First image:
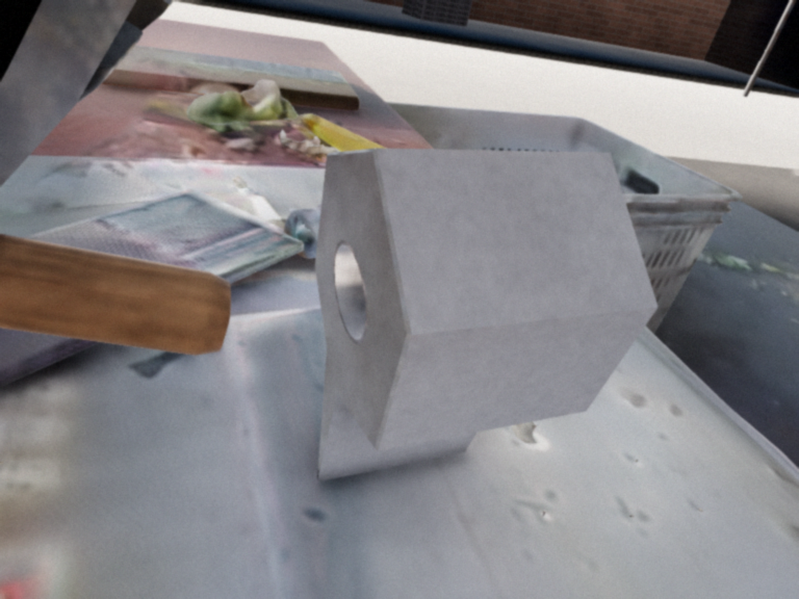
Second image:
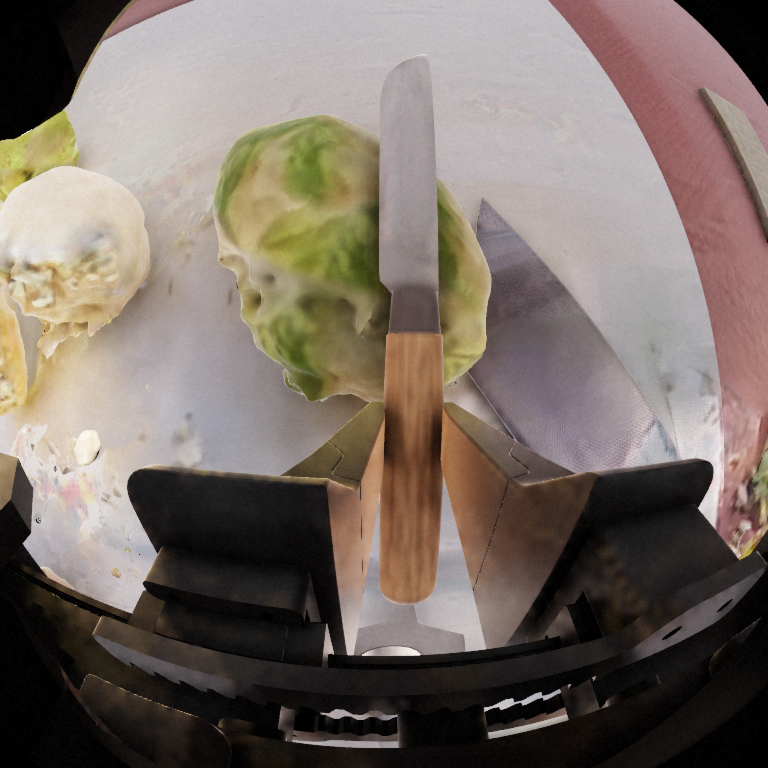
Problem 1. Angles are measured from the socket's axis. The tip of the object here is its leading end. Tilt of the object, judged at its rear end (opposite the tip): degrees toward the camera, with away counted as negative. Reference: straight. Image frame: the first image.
4°

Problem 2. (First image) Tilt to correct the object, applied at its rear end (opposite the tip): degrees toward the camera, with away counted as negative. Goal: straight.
-4°

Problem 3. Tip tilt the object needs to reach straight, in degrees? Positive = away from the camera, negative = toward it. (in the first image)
-4°

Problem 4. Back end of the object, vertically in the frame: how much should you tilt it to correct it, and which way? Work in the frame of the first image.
15°, down

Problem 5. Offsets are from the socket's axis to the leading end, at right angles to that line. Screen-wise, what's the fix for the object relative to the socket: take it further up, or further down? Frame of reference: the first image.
Take it further up on the screen.

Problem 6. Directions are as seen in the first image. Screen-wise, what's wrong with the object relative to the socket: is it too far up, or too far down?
It's too far down on the screen.

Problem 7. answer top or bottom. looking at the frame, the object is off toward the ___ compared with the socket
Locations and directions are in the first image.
bottom

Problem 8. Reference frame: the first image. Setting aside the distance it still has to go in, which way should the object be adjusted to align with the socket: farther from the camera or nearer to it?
Nearer

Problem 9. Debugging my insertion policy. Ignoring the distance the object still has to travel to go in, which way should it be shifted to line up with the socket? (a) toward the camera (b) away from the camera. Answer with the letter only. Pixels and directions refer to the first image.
a
